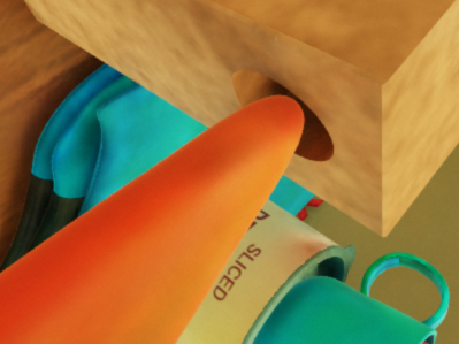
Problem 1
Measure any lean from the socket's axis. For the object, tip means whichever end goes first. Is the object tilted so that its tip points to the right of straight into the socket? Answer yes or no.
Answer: yes
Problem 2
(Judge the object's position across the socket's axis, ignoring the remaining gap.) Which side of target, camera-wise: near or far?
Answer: Near.
